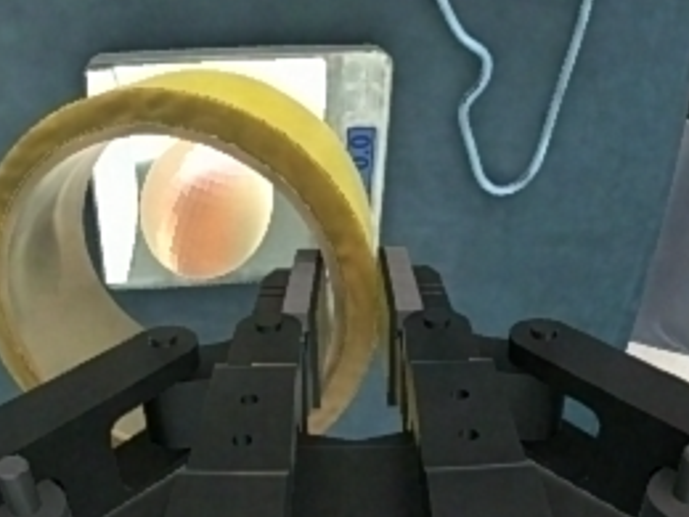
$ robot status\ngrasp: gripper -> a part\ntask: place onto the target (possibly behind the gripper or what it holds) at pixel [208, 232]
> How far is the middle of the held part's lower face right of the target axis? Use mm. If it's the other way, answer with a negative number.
-1.0

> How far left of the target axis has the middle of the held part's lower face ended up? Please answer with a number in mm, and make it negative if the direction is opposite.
1.0

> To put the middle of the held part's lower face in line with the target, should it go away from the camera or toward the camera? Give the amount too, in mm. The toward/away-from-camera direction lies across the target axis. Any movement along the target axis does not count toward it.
Away, 11.1 mm

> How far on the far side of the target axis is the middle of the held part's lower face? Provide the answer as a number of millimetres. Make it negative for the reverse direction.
-11.1

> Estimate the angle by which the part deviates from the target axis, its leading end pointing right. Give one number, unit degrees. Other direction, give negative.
13

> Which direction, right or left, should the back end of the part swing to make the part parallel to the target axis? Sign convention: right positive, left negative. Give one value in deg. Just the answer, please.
13

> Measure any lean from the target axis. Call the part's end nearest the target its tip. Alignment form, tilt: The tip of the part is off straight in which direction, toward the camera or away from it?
The tip is off straight by 9° away from the camera.

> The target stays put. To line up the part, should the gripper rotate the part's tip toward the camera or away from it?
Rotate the tip 9° toward the camera.

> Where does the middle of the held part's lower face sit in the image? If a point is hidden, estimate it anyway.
(205, 234)

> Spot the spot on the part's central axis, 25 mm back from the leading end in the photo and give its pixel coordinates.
(186, 265)

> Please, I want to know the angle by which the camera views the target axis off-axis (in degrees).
28 degrees

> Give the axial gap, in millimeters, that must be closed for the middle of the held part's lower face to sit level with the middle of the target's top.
22.8 mm

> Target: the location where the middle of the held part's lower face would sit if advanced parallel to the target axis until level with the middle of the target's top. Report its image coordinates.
(204, 203)

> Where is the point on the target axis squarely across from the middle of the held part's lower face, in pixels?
(209, 266)

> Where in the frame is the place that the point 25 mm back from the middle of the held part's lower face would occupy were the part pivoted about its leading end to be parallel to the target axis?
(206, 277)

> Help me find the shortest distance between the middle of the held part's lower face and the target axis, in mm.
11.2 mm
